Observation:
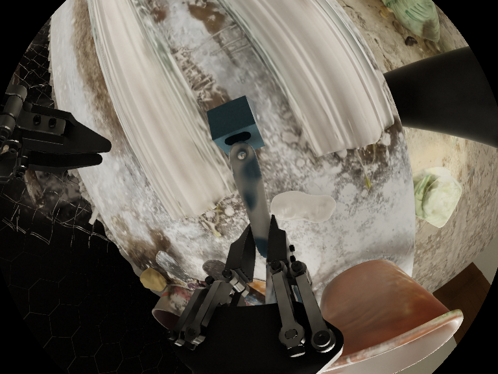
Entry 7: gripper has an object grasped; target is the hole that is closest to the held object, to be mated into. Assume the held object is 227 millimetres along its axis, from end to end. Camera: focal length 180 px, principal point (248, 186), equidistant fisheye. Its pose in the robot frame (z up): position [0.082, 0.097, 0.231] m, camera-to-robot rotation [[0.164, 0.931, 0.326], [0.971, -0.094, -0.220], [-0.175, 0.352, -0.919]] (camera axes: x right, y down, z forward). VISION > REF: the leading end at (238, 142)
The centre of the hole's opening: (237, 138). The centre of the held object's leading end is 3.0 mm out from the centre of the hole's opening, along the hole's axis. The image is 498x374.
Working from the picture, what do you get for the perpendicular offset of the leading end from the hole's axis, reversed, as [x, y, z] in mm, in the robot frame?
[-1.3, 0.9, 1.7]
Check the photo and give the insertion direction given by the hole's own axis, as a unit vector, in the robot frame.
[-0.83, -0.22, -0.52]
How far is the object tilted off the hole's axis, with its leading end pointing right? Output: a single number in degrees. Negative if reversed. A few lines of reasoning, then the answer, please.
Leading end at (238, 142)
50 mm back along its center line: (253, 192)
If it were straight, that would be at (252, 192)
The difference has a component of 0.7 px right
At about 1.15 px/mm, that's 0.7 / 1.15 = 0.6 mm
Its tail end leans asin(0.6 / 50) = 1° that way, so its leading end points left
Answer: -1
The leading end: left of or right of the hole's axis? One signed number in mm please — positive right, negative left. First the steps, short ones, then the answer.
Leading end at (238, 142), hole at (237, 138)
Gap along the axis ≈ 3.0 mm
Pushed straight in, it lands at (237, 139)
Its miss has a component of 0.6 px left
Scale that way ≈ 1.05 px/mm
Offset = 0.6 / 1.05 = 0.6 mm
Answer: -0.6
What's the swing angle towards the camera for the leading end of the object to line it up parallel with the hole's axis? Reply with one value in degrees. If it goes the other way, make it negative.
-4
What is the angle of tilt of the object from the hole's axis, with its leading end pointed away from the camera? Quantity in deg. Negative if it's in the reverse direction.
-4
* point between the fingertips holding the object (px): (263, 218)
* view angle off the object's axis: 65°
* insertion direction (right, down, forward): [-0.26, -0.93, 0.26]
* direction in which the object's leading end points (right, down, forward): [-0.28, -0.94, 0.18]
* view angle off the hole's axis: 59°
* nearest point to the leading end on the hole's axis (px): (238, 141)
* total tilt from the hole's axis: 4°
